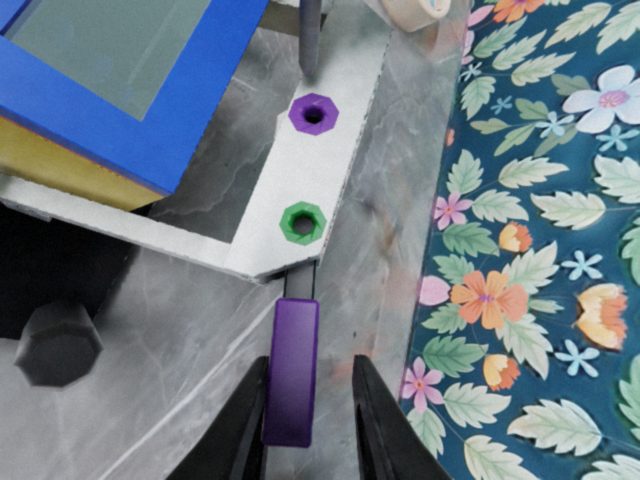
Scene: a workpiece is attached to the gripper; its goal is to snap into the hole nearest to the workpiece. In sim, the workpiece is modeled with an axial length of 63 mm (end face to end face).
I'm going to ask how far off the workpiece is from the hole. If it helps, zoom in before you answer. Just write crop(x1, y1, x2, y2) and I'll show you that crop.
crop(230, 0, 440, 210)
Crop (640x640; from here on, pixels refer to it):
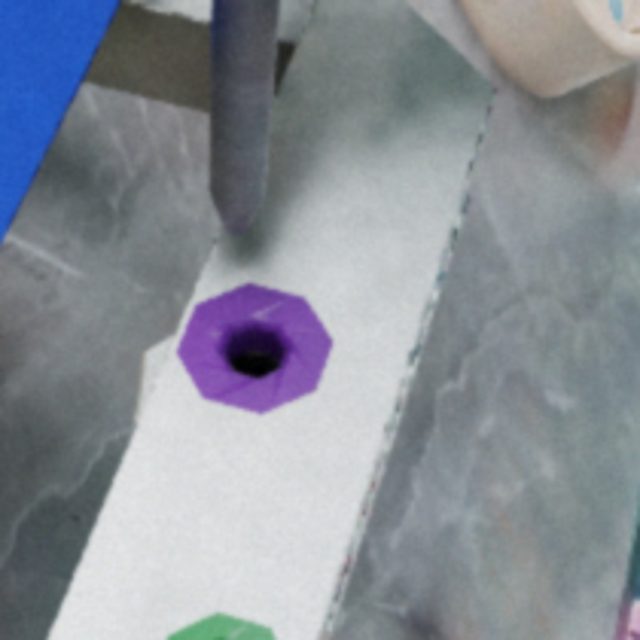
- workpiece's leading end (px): (235, 229)
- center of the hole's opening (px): (255, 347)
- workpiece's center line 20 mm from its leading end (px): (244, 37)
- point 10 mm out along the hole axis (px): (254, 281)
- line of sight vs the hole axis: 40°
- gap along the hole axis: 7.3 mm
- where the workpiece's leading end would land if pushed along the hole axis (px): (237, 280)
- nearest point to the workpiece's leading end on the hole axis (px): (254, 300)

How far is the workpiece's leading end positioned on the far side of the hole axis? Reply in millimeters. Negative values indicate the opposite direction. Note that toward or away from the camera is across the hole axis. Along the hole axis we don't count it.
9.6

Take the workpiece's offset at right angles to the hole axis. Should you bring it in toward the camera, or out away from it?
In toward the camera

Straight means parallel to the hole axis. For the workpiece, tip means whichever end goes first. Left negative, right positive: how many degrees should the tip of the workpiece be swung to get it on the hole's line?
4°

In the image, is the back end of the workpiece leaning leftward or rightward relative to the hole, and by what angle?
Rightward, 4°

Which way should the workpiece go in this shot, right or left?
It should go right.

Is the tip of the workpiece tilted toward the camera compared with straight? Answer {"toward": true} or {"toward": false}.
{"toward": true}

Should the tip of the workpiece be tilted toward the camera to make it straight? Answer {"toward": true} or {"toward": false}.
{"toward": false}
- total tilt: 6°
